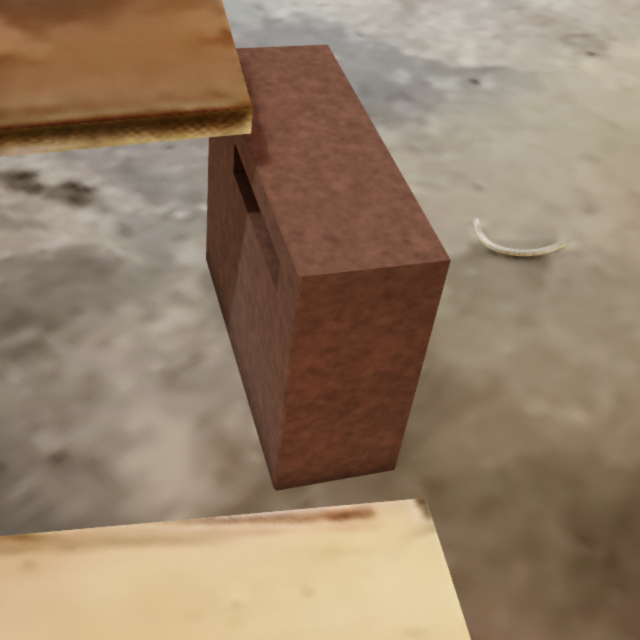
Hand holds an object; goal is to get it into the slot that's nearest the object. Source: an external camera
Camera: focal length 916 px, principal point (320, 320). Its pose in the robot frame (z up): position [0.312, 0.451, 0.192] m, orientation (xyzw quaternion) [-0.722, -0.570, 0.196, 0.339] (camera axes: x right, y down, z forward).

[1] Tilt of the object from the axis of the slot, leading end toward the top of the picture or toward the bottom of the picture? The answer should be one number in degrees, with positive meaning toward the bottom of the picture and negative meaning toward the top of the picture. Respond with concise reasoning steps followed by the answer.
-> Leading end at (234, 50)
30 mm back along its center line: (98, 61)
If it were straight, that would be at (98, 56)
The difference has a component of 5.0 px toward the bottom of the picture
At about 4.82 px/mm, that's 5.0 / 4.82 = 1.0 mm
Its back end leans asin(1.0 / 30) = 2° that way, so its leading end points toward the top of the picture
So: -2

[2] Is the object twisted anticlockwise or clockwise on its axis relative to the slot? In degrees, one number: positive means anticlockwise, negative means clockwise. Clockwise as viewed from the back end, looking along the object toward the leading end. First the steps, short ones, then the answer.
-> Across its leading end, its midline runs from (234, 64) to (235, 36)
Matched to the slot, that would run from (234, 66) to (234, 34)
So it's rolled about 12° clockwise
So: -12

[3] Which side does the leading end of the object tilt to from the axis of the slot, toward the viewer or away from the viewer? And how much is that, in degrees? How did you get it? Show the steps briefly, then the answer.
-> Leading end at (234, 50)
30 mm back along its center line: (98, 61)
If it were straight, that would be at (98, 56)
The difference has a component of 0.3 px away from the viewer
At about 0.5 px/mm, that's 0.3 / 0.5 = 0.6 mm
Its back end leans asin(0.6 / 30) = 1° that way, so its leading end points toward the viewer
So: Toward, 1 deg

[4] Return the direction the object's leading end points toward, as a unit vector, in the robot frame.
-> [0.00, 1.00, 0.04]

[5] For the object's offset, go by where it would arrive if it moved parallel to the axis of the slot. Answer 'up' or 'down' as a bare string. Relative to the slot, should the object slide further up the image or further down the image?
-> down

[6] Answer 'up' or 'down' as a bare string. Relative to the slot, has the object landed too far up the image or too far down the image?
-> up

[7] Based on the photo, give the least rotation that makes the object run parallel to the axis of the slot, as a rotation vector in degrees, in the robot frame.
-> [-2, 0, 0]

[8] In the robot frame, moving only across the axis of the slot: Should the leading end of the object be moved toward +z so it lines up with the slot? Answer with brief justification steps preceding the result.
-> Move toward the bottom of the picture ≈ 36.7 mm, along [0.56, 0.00, -0.83]
Move away from the viewer ≈ 0.4 mm, along [-0.83, 0.00, -0.56]
z: 36.7 × -0.83 + 0.4 × -0.56 = -30.7 mm
So: No

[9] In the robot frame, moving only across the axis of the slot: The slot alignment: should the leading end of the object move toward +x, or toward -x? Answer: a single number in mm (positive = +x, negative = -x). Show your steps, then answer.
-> Move toward the bottom of the picture ≈ 36.7 mm, along [0.56, 0.00, -0.83]
Move away from the viewer ≈ 0.4 mm, along [-0.83, 0.00, -0.56]
x: 36.7 × 0.56 + 0.4 × -0.83 = 20.2 mm
So: +20.2
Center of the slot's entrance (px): (254, 213)
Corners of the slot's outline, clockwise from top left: (234, 142), (280, 262), (277, 293), (233, 172)
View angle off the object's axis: 79 deg
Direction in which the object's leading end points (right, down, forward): [0.96, -0.15, 0.24]
